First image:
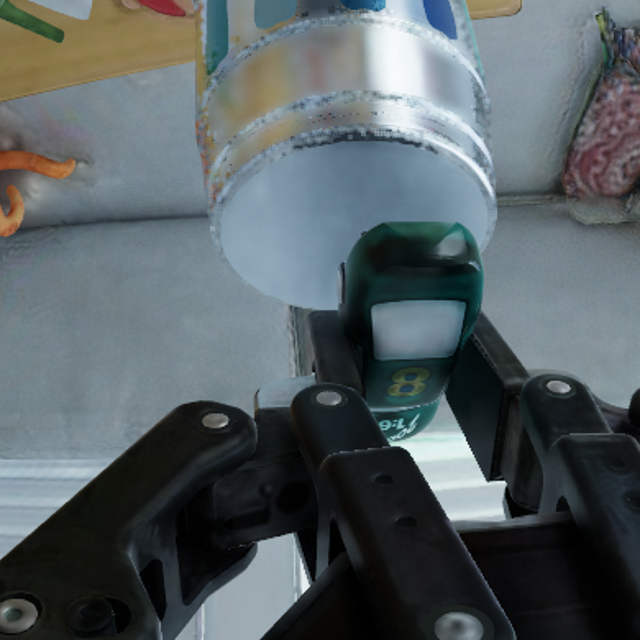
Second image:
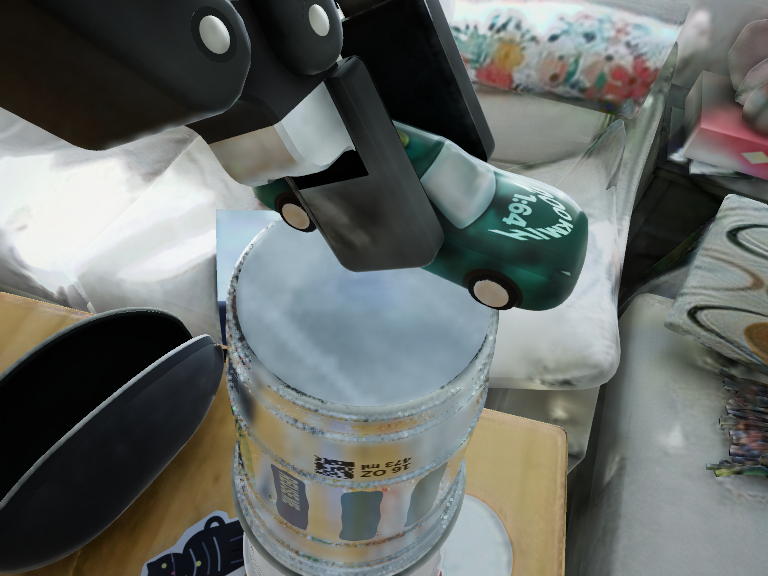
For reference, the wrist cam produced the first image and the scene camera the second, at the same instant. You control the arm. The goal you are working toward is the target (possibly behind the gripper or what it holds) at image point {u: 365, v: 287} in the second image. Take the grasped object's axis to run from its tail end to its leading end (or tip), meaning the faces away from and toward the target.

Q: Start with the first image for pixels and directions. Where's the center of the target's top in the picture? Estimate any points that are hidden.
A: (356, 236)
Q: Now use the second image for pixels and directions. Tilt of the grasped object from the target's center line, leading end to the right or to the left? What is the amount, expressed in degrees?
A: right, 1°
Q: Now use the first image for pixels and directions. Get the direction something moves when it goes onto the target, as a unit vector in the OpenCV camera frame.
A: [-0.01, -0.82, 0.58]
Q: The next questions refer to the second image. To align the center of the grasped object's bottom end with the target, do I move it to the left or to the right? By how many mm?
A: left, 8.7 mm
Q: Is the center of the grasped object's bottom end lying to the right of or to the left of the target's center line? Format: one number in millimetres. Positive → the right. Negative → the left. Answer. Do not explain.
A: +8.7
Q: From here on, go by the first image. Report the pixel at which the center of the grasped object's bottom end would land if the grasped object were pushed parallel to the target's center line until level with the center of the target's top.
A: (381, 254)
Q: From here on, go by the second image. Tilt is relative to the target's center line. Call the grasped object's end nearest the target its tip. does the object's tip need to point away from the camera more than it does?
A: yes
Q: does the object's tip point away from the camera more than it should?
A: no
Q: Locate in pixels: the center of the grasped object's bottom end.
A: (410, 224)
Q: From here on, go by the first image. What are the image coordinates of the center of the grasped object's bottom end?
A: (389, 324)
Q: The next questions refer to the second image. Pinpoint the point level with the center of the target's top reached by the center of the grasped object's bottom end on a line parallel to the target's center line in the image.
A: (401, 279)
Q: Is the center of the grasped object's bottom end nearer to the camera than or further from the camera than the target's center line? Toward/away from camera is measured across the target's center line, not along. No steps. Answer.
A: further
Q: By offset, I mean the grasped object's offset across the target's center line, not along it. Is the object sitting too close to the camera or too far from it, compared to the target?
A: Too far
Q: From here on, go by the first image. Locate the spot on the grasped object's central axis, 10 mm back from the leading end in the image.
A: (395, 363)
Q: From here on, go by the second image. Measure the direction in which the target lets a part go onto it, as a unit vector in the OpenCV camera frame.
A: [-0.07, 0.60, 0.80]
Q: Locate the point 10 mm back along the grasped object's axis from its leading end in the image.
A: (415, 189)
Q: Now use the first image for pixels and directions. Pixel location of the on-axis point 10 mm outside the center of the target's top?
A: (359, 271)
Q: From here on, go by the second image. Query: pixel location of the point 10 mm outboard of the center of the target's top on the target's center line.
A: (367, 261)
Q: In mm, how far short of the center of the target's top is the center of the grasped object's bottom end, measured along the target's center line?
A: 19.5 mm
